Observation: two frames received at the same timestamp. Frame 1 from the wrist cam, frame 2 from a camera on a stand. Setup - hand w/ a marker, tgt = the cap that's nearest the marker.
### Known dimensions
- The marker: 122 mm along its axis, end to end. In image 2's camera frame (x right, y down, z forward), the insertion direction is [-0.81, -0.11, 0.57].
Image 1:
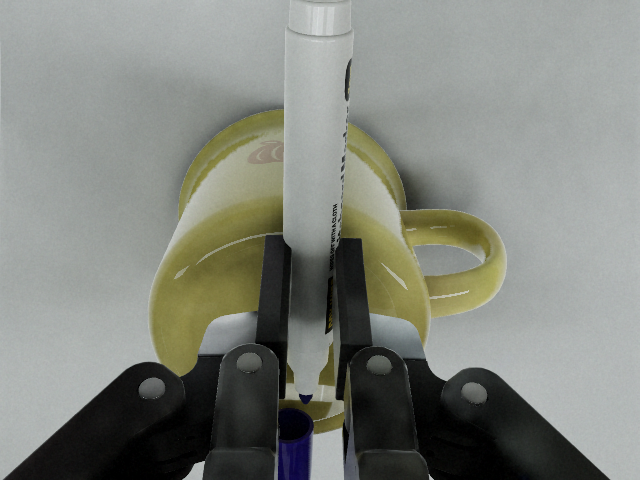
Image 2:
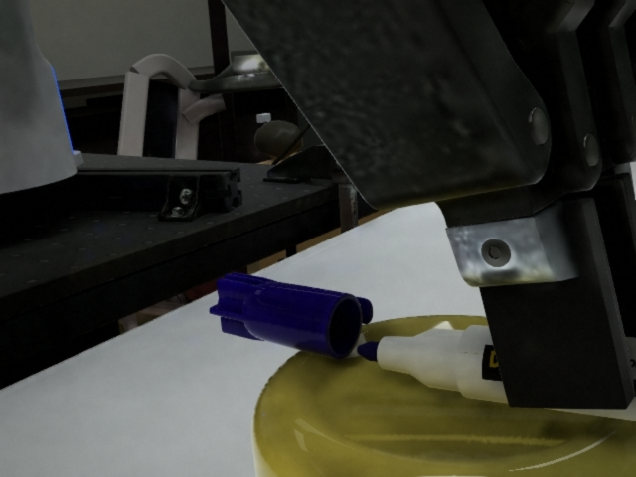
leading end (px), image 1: [305, 403]
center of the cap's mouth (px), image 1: [288, 424]
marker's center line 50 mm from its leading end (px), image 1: [310, 275]
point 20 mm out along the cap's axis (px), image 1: [289, 374]
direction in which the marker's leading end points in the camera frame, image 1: [-0.04, 0.83, 0.55]
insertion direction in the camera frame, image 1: [-0.03, 0.89, 0.45]
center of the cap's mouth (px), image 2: [345, 326]
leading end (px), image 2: [357, 349]
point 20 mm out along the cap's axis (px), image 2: [419, 342]
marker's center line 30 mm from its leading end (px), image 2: [478, 362]
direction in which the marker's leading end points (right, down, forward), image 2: [-0.79, 0.00, 0.61]
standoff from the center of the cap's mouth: 7 mm
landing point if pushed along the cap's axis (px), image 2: [333, 343]
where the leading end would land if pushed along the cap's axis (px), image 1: [305, 419]

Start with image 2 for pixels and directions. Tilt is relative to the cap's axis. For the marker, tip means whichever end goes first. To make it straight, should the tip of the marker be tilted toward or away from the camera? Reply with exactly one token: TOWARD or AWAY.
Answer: TOWARD

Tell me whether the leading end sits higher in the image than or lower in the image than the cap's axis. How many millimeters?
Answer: lower, 5 mm

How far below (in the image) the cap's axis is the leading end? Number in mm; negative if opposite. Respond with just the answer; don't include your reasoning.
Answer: 5

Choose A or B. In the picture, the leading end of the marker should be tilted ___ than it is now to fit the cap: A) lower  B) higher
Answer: B
